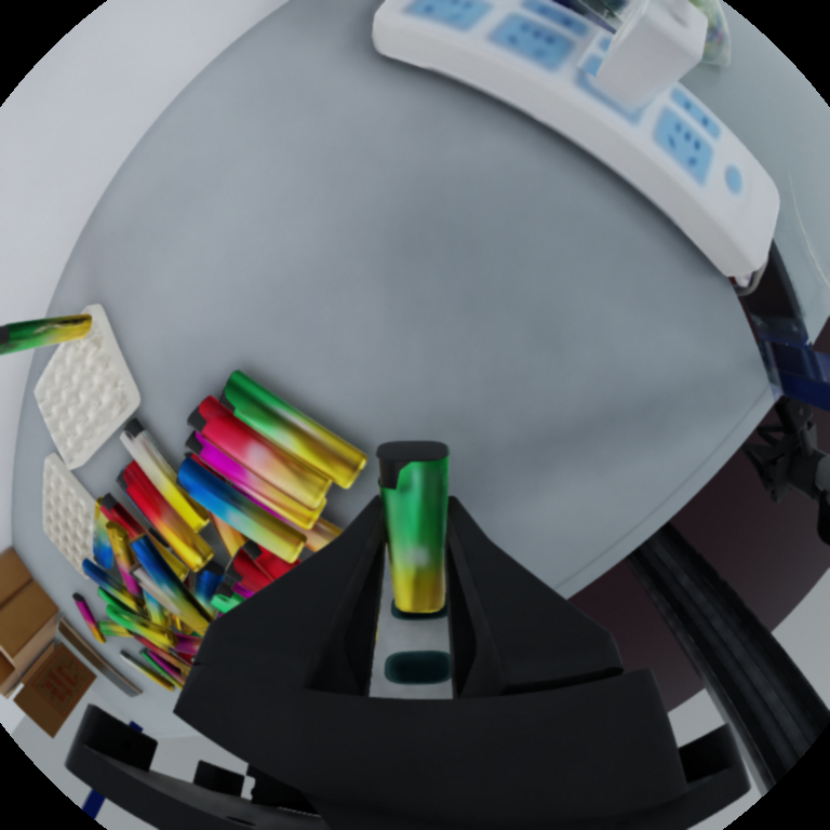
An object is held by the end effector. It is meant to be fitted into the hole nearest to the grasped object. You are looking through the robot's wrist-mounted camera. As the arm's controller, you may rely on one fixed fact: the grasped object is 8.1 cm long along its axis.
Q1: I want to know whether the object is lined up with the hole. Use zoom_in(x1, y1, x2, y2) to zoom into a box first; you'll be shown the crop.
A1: zoom_in(300, 440, 540, 680)
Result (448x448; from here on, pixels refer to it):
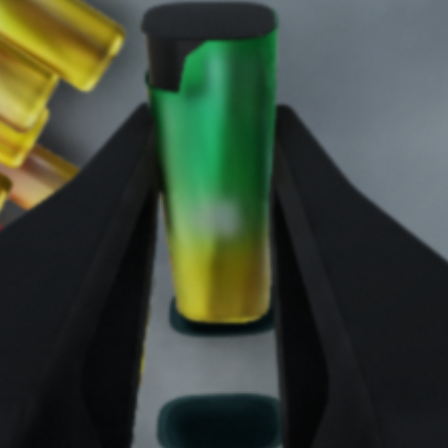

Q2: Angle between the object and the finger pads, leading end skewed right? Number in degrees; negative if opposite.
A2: +3

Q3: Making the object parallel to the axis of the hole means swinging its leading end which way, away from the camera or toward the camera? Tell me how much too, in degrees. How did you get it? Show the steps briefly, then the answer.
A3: Leading end at (223, 306)
50 mm back along its center line: (215, 160)
If it were straight, that would be at (190, 159)
The difference has a component of 5.3 px toward the camera
At about 3.89 px/mm, that's 5.3 / 3.89 = 1.4 mm
Its back end leans asin(1.4 / 50) = 2° that way, so its leading end points away from the camera
So: Toward, 2°

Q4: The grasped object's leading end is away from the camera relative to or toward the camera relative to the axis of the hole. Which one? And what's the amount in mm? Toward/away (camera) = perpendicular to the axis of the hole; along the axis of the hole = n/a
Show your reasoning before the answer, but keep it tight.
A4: Leading end at (223, 306), hole at (226, 309)
Gap along the axis ≈ 8.2 mm
Pushed straight in, it lands at (227, 323)
Its miss has a component of 14.1 px toward the camera
Scale that way ≈ 3.38 px/mm
Offset = 14.1 / 3.38 = 4.2 mm
So: Toward, 4.2 mm

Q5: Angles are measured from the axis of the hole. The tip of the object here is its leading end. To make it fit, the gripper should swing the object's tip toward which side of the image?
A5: Right

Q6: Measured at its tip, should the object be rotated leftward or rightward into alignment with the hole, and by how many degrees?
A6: Rightward, 5°
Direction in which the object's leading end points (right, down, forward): [0.04, 0.88, 0.47]
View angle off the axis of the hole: 32°
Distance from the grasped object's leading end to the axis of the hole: 4.2 mm
